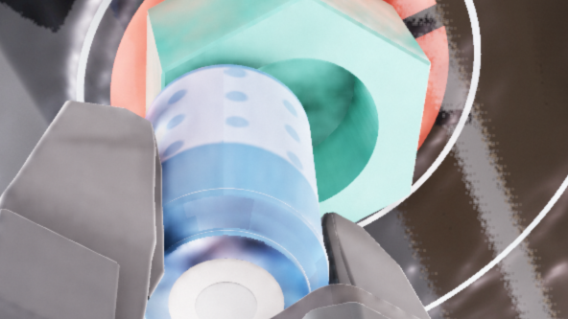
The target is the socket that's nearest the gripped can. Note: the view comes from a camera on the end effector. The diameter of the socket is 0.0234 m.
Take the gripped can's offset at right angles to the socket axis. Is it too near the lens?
Yes

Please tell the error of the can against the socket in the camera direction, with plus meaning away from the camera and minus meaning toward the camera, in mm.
-5.5 mm

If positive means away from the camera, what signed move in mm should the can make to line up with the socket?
+5.5 mm

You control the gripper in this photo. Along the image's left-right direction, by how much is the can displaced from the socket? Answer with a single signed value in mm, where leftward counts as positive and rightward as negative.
+8.2 mm

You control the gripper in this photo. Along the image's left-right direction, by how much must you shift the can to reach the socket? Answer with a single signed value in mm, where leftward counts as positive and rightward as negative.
-8.2 mm

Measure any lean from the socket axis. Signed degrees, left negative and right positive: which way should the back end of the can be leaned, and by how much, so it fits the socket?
+9°

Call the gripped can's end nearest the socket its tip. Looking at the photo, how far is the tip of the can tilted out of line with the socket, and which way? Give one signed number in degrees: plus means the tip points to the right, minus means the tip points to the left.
9°

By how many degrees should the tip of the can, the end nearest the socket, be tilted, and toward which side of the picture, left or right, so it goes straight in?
9° to the left
